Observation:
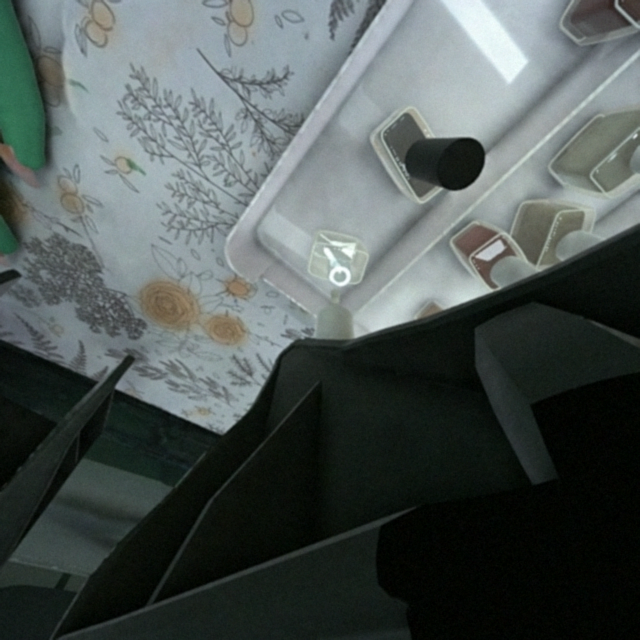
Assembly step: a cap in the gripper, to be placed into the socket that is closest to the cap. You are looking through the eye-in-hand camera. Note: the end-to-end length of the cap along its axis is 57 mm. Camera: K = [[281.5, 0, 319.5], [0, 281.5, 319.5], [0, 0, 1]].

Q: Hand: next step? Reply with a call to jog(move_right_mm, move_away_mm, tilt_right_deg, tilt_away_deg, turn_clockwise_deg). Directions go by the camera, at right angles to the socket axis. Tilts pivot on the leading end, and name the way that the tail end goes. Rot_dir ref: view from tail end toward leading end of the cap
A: jog(2.9, -5.4, 3, -1, 0)
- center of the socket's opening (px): (339, 276)
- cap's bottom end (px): (335, 290)
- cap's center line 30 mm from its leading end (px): (334, 325)
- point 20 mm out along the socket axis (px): (342, 295)
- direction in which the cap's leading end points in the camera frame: [0.06, -0.56, 0.83]
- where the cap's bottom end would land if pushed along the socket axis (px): (335, 287)
